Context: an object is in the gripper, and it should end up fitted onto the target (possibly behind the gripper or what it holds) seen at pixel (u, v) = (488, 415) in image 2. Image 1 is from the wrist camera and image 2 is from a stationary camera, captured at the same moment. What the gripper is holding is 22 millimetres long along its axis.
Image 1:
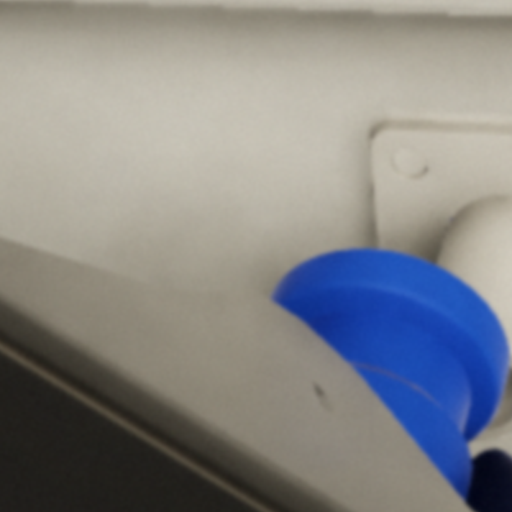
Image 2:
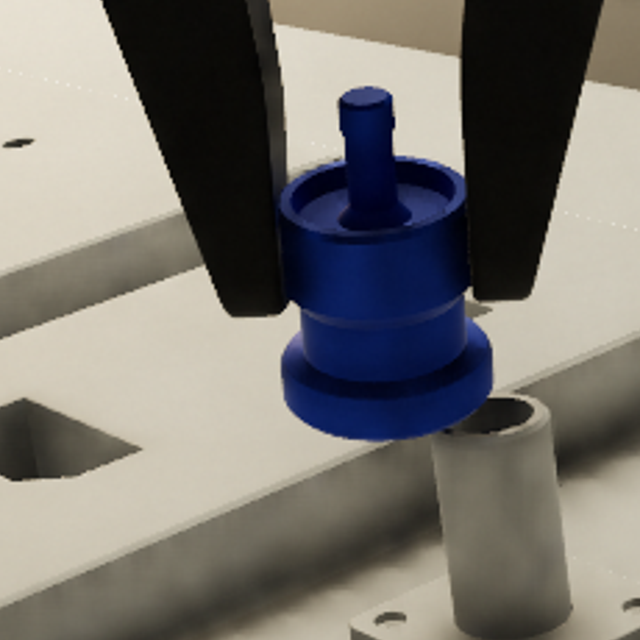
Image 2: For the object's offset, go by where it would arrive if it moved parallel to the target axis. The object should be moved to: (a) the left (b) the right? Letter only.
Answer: b

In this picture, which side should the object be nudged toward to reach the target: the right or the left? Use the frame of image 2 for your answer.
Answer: It should be nudged toward the right.

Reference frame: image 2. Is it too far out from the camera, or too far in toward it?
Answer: Too far out from the camera, 1.5 mm.

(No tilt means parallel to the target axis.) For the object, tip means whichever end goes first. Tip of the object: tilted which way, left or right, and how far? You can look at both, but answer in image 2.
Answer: 2.9° to the left

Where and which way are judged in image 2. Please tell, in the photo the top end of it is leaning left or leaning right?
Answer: right

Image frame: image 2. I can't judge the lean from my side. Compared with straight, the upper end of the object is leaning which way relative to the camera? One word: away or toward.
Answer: toward

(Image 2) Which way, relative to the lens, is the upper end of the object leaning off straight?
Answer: Toward the lens
